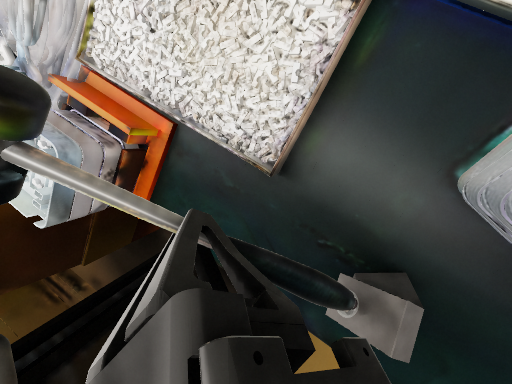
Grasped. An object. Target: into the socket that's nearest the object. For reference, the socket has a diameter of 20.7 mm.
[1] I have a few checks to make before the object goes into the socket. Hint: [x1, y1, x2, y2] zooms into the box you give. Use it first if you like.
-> [300, 250, 420, 370]
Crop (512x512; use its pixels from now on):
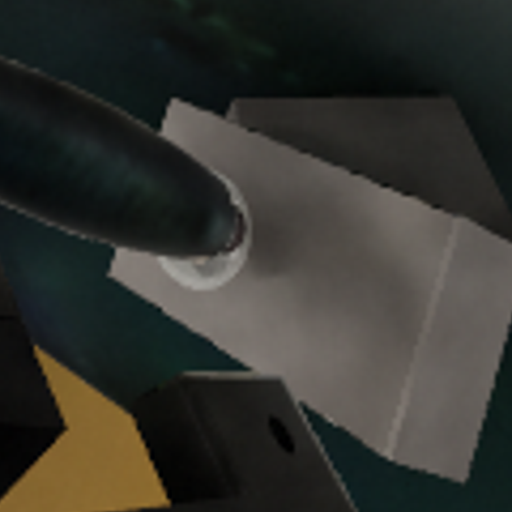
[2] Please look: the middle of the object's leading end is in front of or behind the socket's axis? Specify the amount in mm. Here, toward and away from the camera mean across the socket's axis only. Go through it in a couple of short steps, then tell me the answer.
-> Leading end at (226, 228), socket at (198, 226)
Gap along the axis ≈ 10.6 mm
Pushed straight in, it lands at (256, 241)
Its miss has a component of 60.0 px toward the viewer
Scale that way ≈ 4.43 px/mm
Offset = 60.0 / 4.43 = 13.5 mm
Answer: In front, 13.5 mm
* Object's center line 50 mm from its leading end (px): (62, 154)
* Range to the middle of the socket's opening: 25.7 cm
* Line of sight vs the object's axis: 35°
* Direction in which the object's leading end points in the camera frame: [0.77, 0.47, 0.43]
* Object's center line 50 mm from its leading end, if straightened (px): (64, 157)
